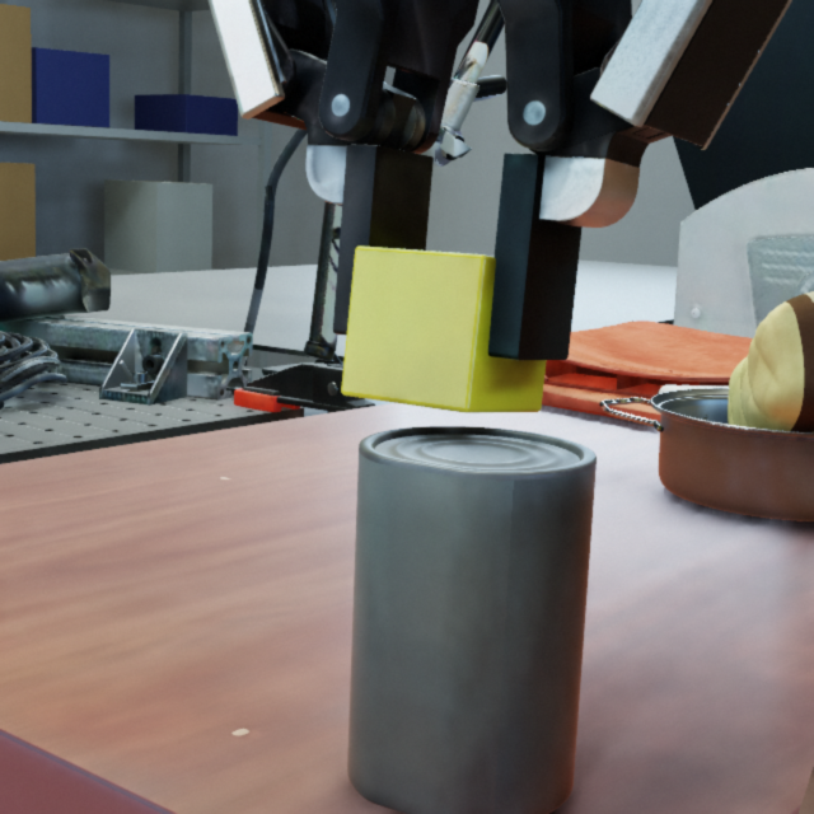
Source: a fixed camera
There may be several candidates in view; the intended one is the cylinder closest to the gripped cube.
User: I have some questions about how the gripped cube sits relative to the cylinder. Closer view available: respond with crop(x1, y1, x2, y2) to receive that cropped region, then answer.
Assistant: crop(260, 160, 720, 620)
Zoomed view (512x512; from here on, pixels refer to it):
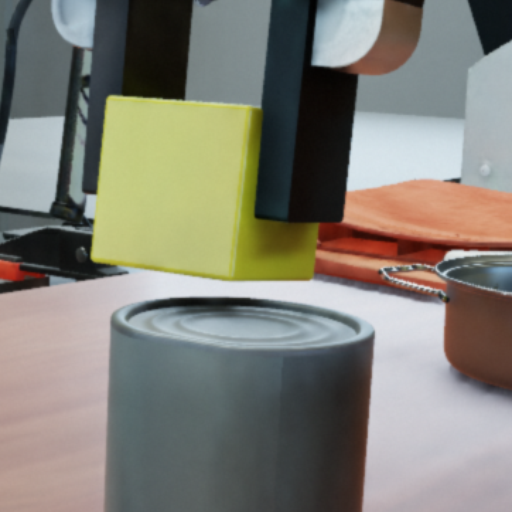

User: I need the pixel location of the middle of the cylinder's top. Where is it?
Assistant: (242, 325)

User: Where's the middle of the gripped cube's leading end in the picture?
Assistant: (203, 271)

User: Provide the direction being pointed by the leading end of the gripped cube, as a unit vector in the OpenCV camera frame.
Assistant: [-0.10, 0.99, 0.07]

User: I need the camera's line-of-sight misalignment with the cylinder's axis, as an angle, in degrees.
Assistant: 79°

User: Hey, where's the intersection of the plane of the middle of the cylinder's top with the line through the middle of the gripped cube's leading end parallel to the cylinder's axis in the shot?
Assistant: (202, 300)

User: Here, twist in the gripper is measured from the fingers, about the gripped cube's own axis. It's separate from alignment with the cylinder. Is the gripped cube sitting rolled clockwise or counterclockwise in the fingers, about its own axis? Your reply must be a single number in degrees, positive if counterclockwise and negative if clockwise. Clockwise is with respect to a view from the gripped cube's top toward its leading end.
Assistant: 0

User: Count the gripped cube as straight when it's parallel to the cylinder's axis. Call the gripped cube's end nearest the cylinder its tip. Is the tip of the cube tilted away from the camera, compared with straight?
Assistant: No

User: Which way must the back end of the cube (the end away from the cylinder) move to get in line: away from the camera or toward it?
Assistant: Toward it

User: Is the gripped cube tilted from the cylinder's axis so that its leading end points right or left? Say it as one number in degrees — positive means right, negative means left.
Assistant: -3

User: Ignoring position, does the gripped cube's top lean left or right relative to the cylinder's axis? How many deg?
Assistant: Right, 3°

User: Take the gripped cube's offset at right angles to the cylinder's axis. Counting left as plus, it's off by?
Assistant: 7.0 mm

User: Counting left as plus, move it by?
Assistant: -7.0 mm

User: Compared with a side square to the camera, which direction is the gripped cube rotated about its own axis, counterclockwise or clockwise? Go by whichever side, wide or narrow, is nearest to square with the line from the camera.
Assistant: Clockwise

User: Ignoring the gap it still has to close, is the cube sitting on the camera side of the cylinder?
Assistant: No

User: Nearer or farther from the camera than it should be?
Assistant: farther

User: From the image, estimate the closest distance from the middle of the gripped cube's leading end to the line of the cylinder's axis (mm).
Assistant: 21.7 mm
